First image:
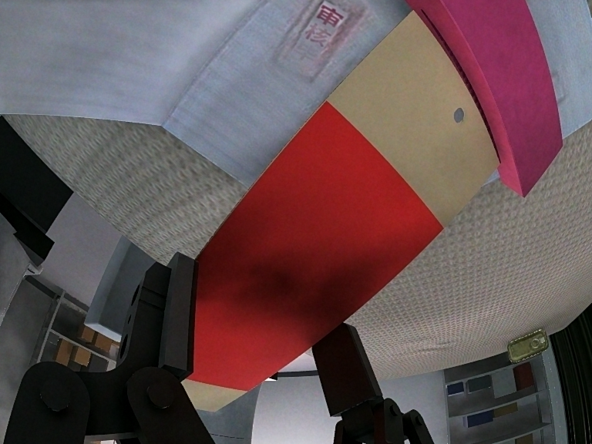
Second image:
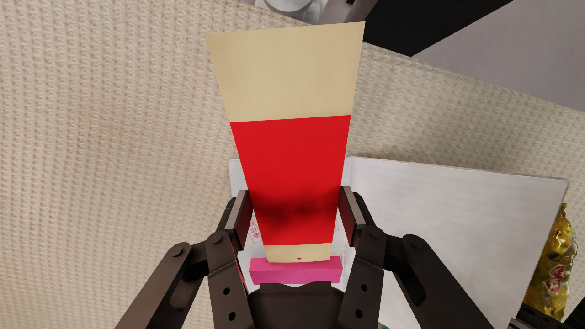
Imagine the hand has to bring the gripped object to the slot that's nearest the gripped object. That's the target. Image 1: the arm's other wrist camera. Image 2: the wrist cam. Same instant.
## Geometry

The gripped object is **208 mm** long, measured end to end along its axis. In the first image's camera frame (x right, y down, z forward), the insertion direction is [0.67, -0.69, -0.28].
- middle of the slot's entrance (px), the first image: [475, 99]
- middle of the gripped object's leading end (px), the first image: [472, 99]
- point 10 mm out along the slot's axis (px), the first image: [459, 117]
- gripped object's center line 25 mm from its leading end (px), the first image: [426, 152]
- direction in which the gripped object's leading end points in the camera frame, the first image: [0.65, -0.71, -0.28]
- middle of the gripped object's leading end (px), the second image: [298, 261]
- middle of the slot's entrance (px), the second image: [296, 261]
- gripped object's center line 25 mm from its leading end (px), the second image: [298, 249]
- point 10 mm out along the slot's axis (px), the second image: [296, 256]
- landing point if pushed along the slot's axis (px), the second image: [298, 262]
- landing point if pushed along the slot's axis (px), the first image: [476, 94]

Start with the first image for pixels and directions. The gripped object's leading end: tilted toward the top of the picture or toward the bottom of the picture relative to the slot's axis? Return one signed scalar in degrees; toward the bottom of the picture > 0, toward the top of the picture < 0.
-1.3

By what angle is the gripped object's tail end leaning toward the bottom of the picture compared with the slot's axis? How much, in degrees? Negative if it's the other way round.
+1.3

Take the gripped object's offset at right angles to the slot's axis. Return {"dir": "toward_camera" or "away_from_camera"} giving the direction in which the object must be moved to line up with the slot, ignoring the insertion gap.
{"dir": "away_from_camera"}

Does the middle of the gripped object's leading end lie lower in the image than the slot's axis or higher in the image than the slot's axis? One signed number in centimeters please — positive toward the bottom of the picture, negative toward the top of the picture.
-0.08

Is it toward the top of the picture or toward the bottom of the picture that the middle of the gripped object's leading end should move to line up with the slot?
down
